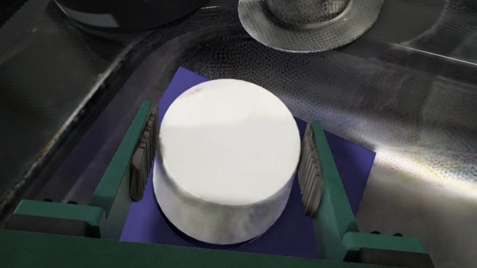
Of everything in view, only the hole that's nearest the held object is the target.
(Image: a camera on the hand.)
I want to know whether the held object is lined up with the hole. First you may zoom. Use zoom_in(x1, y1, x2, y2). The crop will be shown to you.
zoom_in(130, 28, 370, 268)
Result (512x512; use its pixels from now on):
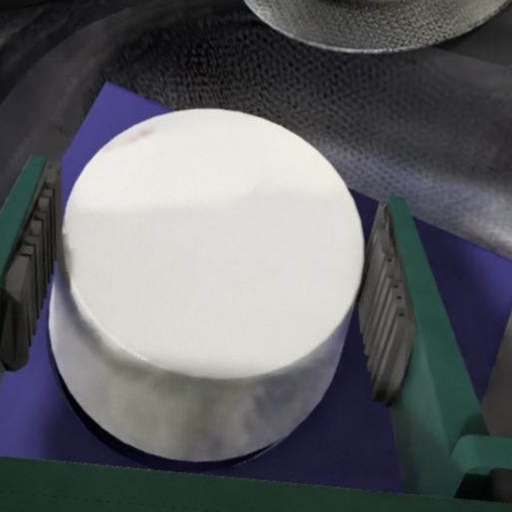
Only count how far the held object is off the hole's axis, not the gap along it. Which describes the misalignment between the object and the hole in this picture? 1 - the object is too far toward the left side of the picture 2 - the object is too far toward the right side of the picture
2
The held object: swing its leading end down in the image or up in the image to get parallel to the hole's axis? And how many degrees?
10° up
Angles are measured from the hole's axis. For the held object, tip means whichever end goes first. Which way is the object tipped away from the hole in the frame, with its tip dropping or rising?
dropping
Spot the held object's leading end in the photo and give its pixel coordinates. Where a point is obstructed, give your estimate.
[198, 313]
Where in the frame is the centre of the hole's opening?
[193, 321]
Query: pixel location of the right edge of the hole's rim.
[335, 324]
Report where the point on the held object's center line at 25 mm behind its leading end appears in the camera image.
[206, 276]
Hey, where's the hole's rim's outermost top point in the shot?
[195, 186]
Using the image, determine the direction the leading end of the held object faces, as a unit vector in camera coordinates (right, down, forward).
[-0.12, 0.46, 0.88]
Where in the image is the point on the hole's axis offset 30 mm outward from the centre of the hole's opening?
[198, 299]
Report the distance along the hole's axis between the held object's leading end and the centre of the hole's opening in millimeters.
Hard to tell from nearly end-on: about 0 to 21 mm. A side view would settle it.
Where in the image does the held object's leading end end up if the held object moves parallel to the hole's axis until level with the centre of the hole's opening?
[196, 321]
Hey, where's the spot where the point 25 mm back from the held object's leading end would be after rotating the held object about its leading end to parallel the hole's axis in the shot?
[204, 292]
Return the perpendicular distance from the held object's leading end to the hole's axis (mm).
1
